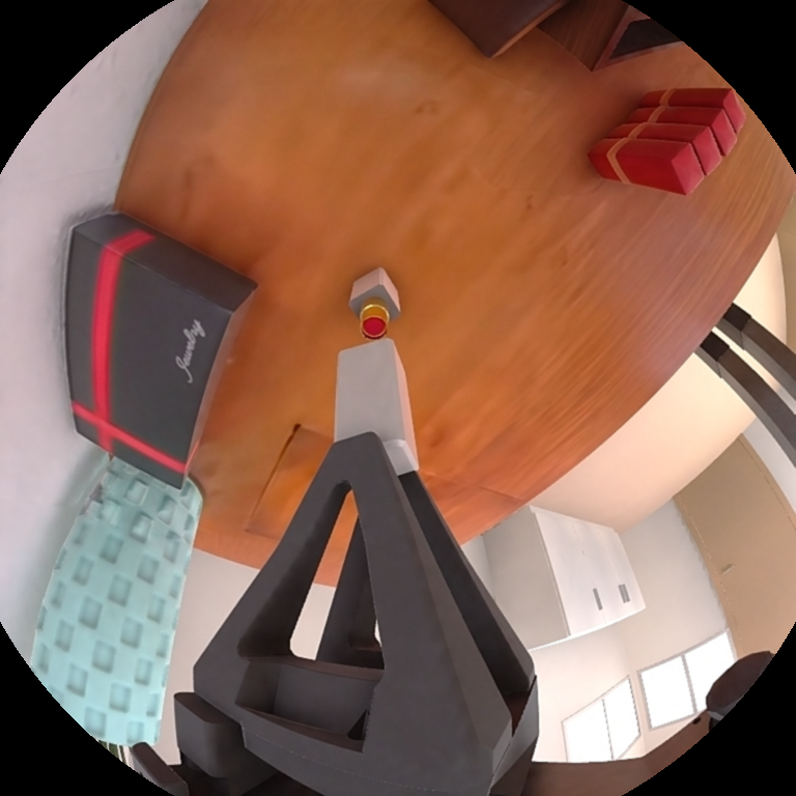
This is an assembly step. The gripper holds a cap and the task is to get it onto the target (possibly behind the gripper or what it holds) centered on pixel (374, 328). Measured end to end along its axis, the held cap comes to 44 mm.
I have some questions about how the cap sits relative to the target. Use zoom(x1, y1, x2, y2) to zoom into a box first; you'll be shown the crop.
zoom(290, 280, 470, 460)
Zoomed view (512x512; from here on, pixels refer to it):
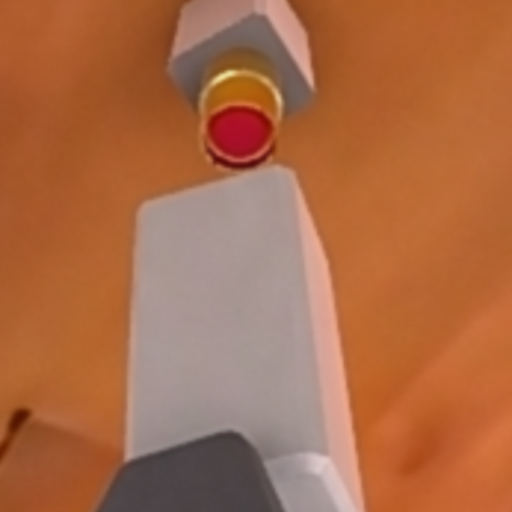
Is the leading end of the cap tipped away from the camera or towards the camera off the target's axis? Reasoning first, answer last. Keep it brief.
If it were straight, the cap would be seen about 33° from end-on
It's seen about 44° from end-on
Its back end leans 44 - 33 = 11° away from the camera, so its leading end points towards the camera
=> towards
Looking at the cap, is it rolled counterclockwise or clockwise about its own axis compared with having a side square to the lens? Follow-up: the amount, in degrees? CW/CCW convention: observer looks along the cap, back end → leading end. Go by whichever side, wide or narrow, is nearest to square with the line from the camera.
16° counterclockwise
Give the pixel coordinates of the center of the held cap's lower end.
(235, 239)
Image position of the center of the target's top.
(239, 138)
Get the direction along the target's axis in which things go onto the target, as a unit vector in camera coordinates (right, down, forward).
[-0.05, -0.63, 0.77]
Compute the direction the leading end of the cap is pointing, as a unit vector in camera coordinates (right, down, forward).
[-0.09, -0.77, 0.64]
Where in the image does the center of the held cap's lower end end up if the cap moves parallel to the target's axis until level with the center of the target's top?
(238, 138)
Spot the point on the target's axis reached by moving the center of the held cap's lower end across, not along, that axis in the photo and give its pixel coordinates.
(236, 239)
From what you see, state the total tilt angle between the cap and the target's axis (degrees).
11
